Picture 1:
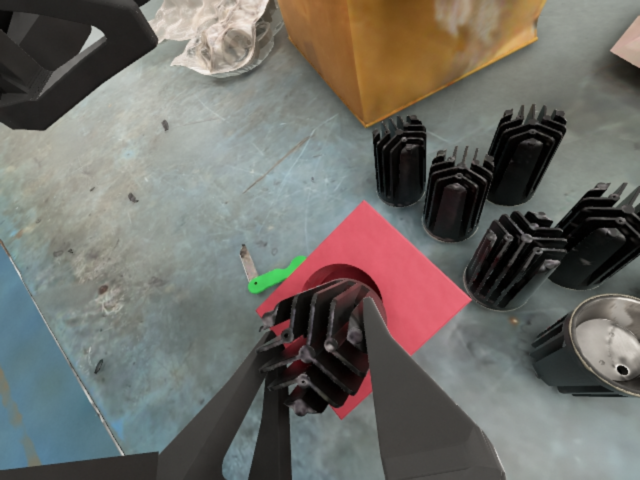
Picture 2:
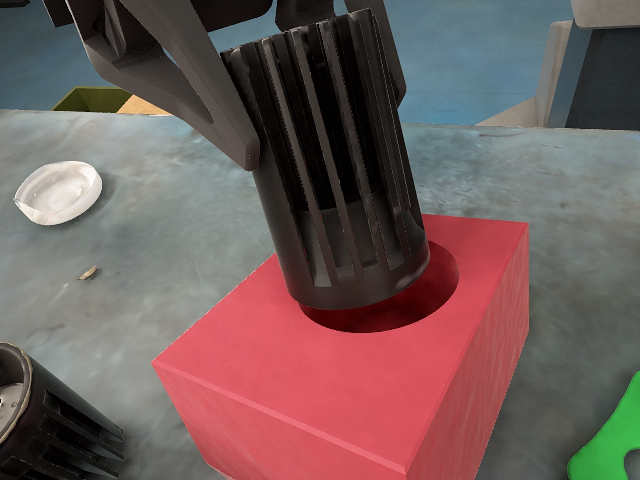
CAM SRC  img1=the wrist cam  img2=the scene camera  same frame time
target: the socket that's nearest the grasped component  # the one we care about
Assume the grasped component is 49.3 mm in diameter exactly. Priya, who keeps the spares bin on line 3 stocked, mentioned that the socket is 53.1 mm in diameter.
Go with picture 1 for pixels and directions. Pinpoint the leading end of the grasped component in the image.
(345, 319)

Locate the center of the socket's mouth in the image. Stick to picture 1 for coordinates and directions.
(339, 306)

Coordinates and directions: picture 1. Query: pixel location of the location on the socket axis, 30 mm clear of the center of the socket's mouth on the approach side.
(326, 310)

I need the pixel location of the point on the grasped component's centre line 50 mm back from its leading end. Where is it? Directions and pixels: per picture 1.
(324, 338)

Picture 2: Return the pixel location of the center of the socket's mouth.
(375, 277)

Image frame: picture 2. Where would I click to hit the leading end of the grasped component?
(356, 265)

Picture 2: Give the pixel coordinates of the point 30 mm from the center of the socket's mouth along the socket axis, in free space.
(358, 195)

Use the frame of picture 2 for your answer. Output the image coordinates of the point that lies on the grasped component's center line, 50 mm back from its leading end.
(318, 121)

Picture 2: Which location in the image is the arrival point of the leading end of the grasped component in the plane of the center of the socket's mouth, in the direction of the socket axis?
(357, 269)

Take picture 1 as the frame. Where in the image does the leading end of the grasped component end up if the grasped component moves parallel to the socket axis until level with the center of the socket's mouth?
(345, 319)

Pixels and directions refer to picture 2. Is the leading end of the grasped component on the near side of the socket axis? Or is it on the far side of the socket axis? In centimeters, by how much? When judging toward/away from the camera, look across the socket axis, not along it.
far side, 0.64 cm

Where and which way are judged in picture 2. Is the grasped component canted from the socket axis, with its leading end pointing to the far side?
no

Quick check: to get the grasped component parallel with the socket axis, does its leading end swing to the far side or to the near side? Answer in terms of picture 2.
far side

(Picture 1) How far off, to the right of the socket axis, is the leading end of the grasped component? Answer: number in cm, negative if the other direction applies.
0.39

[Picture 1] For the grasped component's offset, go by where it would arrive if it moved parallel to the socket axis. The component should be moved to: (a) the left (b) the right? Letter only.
a

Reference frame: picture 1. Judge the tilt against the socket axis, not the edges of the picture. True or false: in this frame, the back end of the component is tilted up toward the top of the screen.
False

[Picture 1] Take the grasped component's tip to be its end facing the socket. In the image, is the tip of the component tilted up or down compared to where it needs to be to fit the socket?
up
